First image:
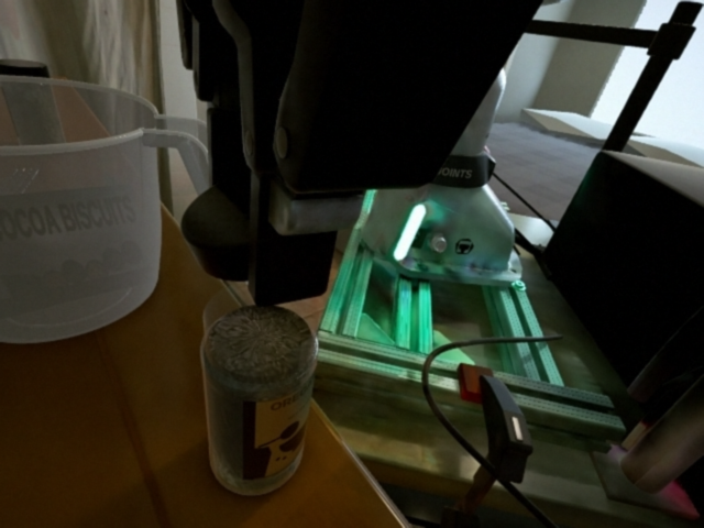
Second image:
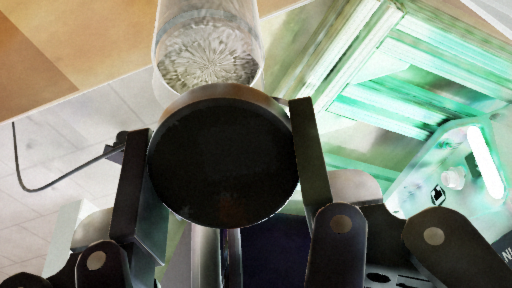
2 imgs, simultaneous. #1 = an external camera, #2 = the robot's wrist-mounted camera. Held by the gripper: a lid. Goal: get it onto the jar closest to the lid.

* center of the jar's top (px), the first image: [262, 336]
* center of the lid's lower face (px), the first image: [265, 233]
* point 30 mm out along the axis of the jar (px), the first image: [264, 271]
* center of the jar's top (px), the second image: [209, 66]
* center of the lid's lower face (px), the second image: [226, 149]
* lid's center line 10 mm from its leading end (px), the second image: [224, 166]
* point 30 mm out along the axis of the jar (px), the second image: [209, 122]
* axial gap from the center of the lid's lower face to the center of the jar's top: 41.7 mm
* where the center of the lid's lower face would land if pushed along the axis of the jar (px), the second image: [222, 66]
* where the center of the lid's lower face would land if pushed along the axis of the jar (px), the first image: [261, 327]
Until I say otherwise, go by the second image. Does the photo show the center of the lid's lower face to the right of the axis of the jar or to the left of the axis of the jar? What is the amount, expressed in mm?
right, 4.9 mm
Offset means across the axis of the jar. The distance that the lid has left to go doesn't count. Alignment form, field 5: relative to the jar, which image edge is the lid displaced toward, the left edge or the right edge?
Right edge
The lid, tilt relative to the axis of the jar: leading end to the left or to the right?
right
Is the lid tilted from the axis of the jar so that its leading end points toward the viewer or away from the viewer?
away
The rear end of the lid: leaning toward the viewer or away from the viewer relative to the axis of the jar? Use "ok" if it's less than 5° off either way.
toward
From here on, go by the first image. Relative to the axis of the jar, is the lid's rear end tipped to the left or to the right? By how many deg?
left, 19°
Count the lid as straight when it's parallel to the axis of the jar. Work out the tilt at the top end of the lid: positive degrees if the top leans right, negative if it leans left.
-19°
